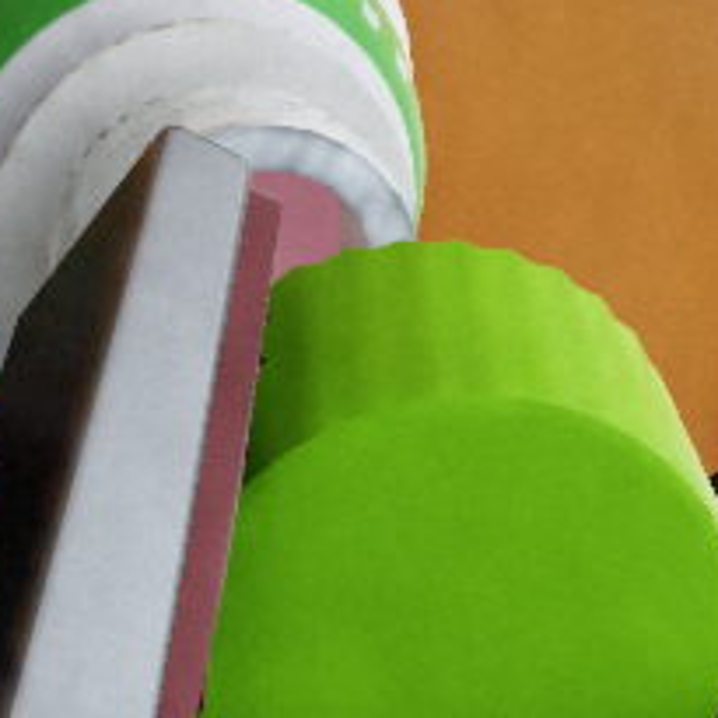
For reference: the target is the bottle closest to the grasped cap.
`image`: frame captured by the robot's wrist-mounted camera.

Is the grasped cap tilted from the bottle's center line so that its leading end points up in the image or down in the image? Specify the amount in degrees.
7° up
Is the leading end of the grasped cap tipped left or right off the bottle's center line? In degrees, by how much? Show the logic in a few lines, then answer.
Leading end at (408,489)
10 mm back along its center line: (435,589)
If it were straight, that would be at (470,563)
The difference has a component of 34.6 px left
At about 18.01 px/mm, that's 34.6 / 18.01 = 1.9 mm
Its back end leans asin(1.9 / 10) = 11° that way, so its leading end points right
Answer: 11° right
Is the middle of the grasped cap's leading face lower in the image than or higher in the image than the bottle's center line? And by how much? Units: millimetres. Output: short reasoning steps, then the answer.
Leading end at (408,489), bottle at (257,295)
Gap along the axis ≈ 33.4 mm
Pushed straight on, it lands at (256,306)
Its miss has a component of 11.1 px down in the image
Scale that way ≈ 13.2 px/mm
Offset = 11.1 / 13.2 = 0.8 mm
Answer: 0.8 mm lower
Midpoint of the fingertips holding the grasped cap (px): (449,403)
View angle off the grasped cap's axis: 32°
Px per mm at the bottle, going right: 13.6
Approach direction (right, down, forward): [-0.35, -0.22, 0.91]
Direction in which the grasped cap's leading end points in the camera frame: [-0.16, -0.35, 0.92]
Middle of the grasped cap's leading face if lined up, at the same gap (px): (410,475)
